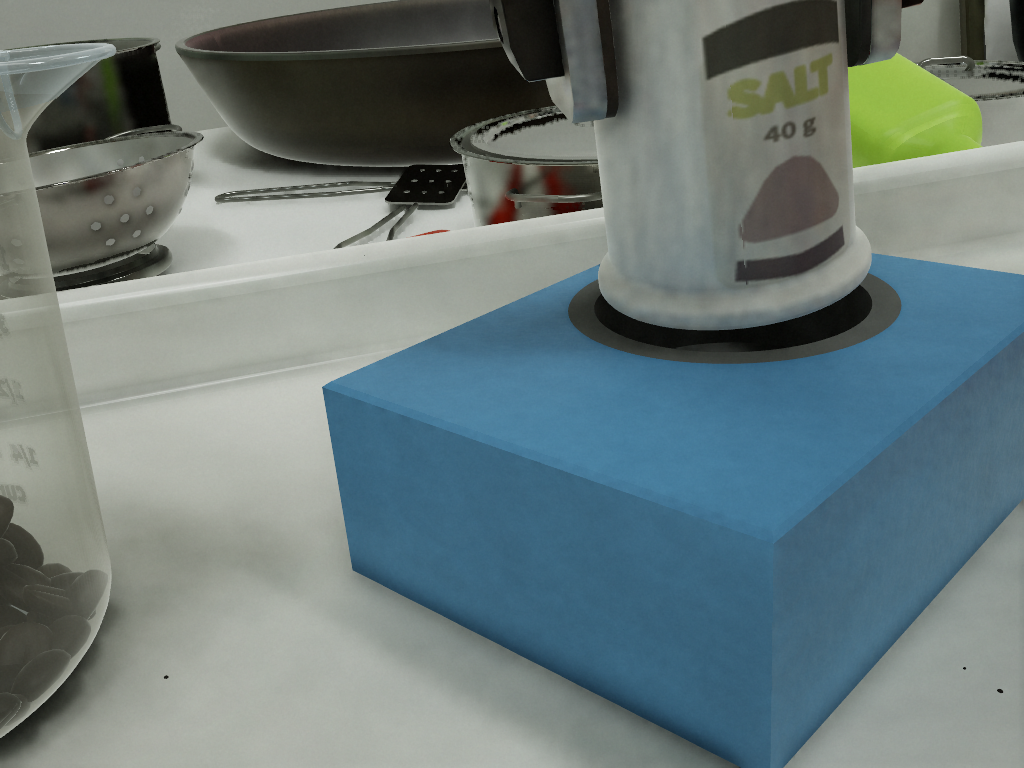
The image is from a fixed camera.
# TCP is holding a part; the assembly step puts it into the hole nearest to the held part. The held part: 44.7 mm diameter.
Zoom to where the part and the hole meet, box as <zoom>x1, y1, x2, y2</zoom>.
<zoom>450, 0, 930, 480</zoom>
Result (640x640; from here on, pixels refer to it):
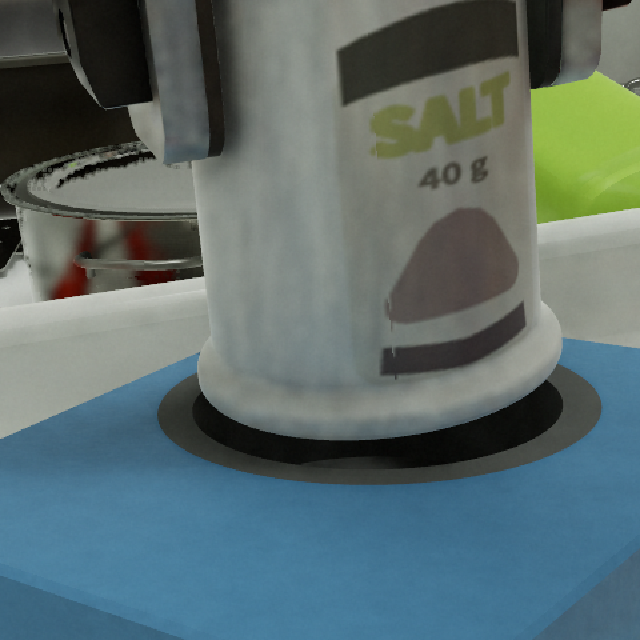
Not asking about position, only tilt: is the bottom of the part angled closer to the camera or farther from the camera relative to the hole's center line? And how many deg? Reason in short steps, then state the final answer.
Bottom at (375, 363)
30 mm back along its center line: (356, 127)
If it were straight, that would be at (375, 120)
The difference has a component of 4.1 px closer to the camera
At about 1.4 px/mm, that's 4.1 / 1.4 = 2.9 mm
Its upper end leans asin(2.9 / 30) = 6° that way, so its bottom points farther from the camera
Answer: Farther, 6°
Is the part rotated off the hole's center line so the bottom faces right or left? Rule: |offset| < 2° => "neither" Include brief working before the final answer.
Bottom at (375, 363)
30 mm back along its center line: (356, 127)
If it were straight, that would be at (375, 120)
The difference has a component of 18.7 px left
At about 8.7 px/mm, that's 18.7 / 8.7 = 2.1 mm
Its upper end leans asin(2.1 / 30) = 4° that way, so its bottom points right
Answer: Right
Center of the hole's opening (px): (373, 401)
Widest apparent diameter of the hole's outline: 369 px
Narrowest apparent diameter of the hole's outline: 123 px
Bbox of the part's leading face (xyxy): [199, 296, 562, 444]
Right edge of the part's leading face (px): (561, 347)
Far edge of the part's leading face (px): (374, 298)
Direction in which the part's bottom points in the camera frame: [0.17, 0.87, 0.47]
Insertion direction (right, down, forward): [0.08, 0.91, 0.40]
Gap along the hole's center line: 5.3 mm
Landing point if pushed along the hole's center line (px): (375, 402)
